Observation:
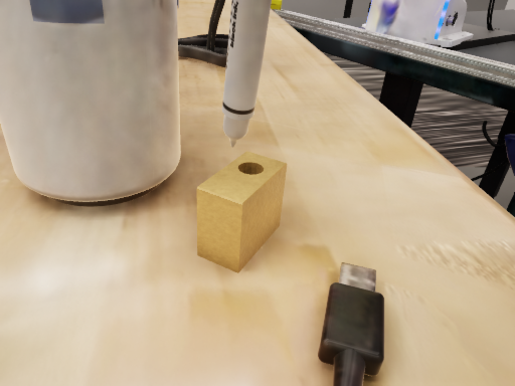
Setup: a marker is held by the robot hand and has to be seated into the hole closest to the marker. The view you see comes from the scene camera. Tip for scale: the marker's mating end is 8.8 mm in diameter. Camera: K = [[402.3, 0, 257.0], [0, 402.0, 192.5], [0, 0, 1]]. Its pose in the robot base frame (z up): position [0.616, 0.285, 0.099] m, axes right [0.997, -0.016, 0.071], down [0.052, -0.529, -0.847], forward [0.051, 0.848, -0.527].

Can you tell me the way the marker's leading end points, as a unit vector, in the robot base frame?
[-0.08, 0.22, -0.97]
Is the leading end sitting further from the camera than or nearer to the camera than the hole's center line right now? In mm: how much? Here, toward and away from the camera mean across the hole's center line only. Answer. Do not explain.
0.4 mm further
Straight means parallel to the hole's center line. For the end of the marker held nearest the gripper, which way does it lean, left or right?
right
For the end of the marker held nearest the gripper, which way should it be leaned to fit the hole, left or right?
left
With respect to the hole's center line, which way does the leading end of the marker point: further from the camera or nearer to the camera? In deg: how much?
13 degrees further
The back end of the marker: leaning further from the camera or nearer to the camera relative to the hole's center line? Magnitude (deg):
13 degrees nearer
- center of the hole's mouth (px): (250, 168)
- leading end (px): (232, 146)
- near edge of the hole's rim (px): (250, 174)
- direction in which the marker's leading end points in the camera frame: [-0.16, 0.70, 0.69]
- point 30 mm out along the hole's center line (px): (256, 86)
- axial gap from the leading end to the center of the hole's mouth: 8.0 mm
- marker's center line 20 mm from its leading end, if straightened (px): (235, 91)
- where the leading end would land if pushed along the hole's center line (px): (231, 166)
